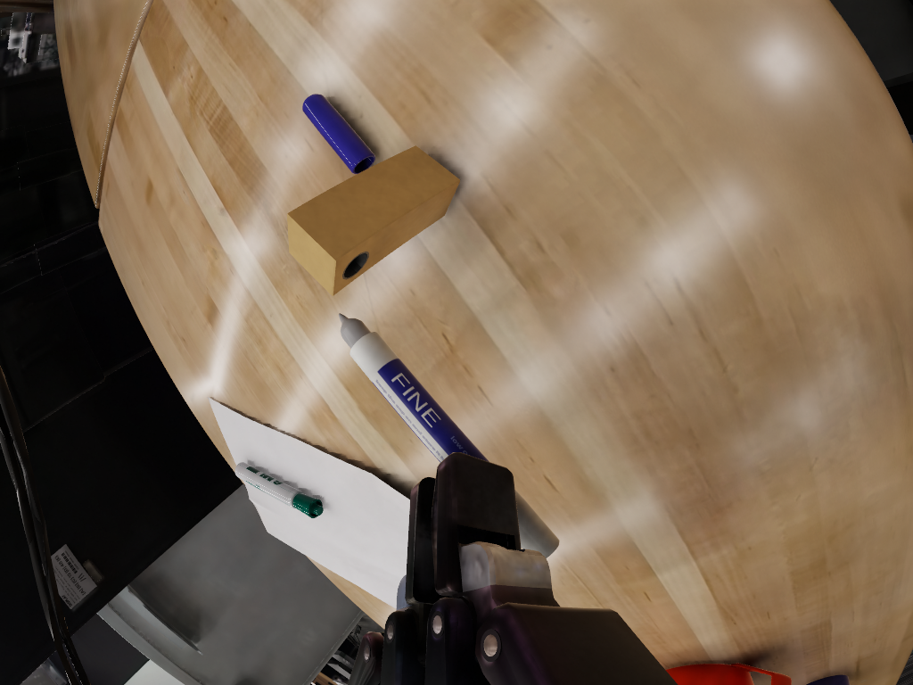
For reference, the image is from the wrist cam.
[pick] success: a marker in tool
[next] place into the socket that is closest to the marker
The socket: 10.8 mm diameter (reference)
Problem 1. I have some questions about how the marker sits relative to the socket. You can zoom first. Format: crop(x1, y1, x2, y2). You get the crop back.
crop(260, 210, 460, 410)
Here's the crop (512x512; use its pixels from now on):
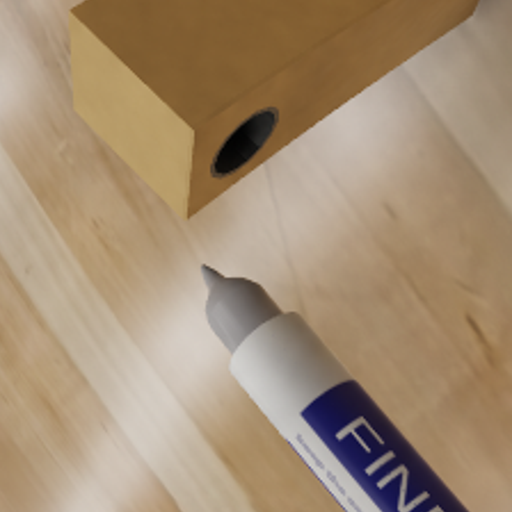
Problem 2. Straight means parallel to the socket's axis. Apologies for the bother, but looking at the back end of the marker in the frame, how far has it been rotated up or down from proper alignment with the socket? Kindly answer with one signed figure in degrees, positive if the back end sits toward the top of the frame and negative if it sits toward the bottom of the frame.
-5°
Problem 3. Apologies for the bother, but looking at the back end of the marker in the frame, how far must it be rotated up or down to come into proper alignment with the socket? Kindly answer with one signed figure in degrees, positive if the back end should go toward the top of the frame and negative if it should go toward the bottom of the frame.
+5°
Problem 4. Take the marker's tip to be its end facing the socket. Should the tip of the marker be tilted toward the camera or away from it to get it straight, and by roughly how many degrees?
Toward the camera, 11°
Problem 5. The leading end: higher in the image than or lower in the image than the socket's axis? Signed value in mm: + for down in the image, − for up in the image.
15.6
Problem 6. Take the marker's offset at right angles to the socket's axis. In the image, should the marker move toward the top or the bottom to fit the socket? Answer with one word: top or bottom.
top
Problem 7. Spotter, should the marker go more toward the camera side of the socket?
Yes
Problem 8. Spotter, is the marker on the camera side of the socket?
No
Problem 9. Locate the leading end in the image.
(202, 266)
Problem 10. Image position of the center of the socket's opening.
(245, 143)
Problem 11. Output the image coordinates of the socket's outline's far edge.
(253, 154)
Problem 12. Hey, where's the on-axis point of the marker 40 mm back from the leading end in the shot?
(388, 490)
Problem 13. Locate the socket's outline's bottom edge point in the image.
(215, 172)
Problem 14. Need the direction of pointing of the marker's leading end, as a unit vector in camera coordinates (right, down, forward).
[-0.66, -0.71, 0.25]
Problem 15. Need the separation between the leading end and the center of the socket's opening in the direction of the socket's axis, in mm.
5.3 mm
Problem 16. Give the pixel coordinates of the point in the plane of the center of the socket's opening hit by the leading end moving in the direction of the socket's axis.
(176, 240)
